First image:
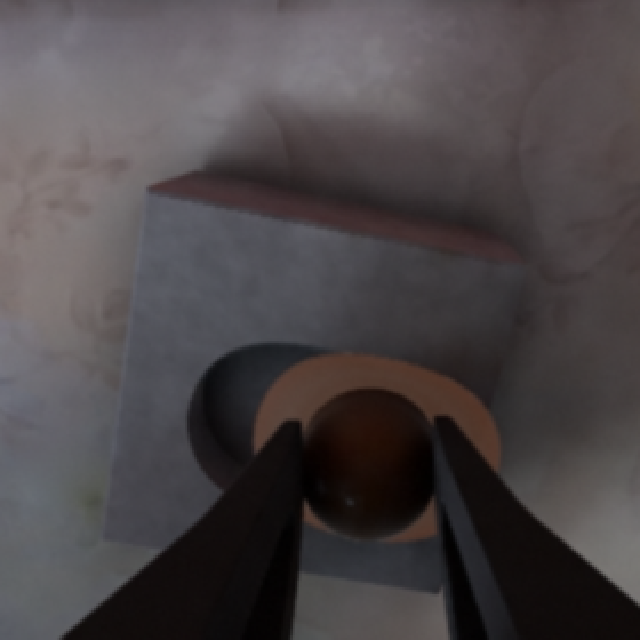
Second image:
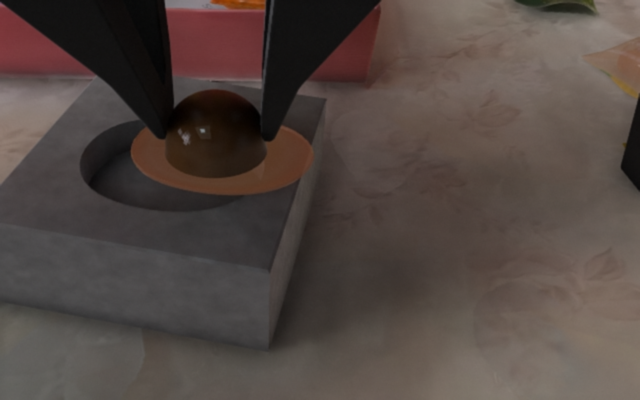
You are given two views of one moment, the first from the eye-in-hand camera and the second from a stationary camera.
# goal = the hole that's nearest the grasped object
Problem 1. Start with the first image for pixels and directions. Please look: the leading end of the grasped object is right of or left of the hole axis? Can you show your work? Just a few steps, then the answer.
Leading end at [378, 444], hole at [310, 431]
Gap along the axis ≈ 4.2 mm
Pushed straight in, it lands at [377, 433]
Its miss has a component of 66.9 px right
Scale that way ≈ 4.8 px/mm
Offset = 66.9 / 4.8 = 13.9 mm
Final answer: Right

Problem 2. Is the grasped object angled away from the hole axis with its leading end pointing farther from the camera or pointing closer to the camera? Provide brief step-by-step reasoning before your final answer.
If it were straight, the grasped object would be seen about 33° from end-on
It's seen about 28° from end-on
Its back end leans 33 - 28 = 5° closer to the camera, so its leading end points farther from the camera
Final answer: Farther
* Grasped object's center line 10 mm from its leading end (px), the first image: [378, 472]
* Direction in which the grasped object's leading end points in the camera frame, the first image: [-0.02, -0.13, 0.99]
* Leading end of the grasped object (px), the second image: [223, 150]
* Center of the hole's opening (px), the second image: [173, 160]
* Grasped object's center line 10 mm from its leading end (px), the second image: [222, 118]
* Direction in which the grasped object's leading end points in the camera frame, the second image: [-0.06, 0.80, 0.59]
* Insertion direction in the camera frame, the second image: [-0.06, 0.75, 0.66]
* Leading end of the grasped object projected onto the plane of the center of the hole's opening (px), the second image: [224, 162]
